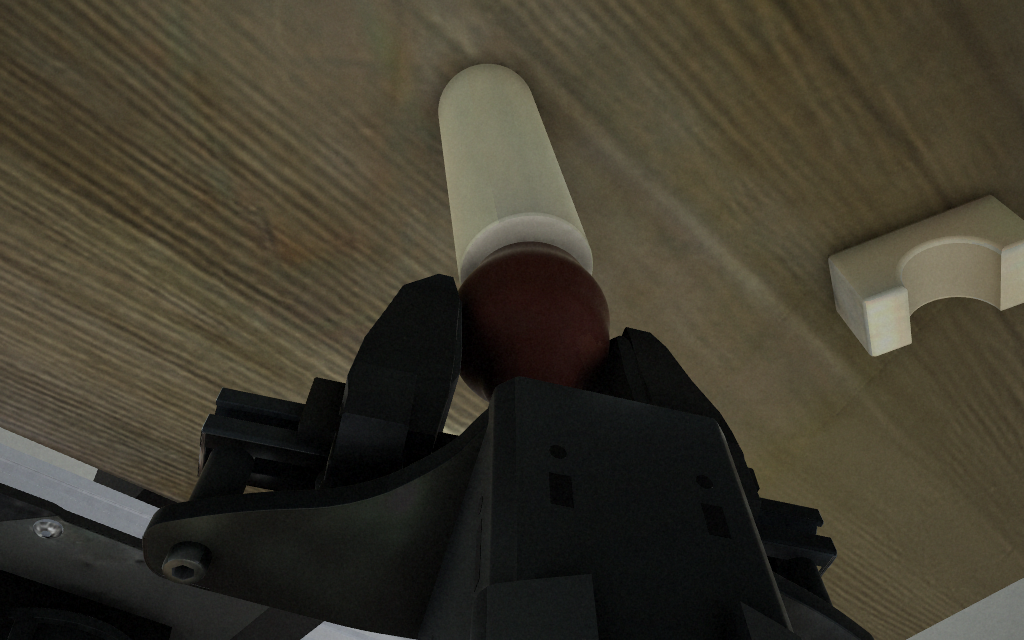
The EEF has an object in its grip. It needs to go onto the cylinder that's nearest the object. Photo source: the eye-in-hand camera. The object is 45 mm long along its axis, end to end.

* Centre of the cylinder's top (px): [527, 274]
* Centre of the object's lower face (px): [529, 290]
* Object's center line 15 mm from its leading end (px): [530, 336]
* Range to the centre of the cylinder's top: 17.0 cm
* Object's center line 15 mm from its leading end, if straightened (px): [540, 334]
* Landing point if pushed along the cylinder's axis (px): [527, 281]
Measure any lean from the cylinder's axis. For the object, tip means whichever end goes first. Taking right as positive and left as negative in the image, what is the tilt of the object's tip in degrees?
8°
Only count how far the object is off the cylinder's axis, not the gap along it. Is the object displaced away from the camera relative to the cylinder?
Yes
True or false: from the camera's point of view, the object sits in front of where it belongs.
False
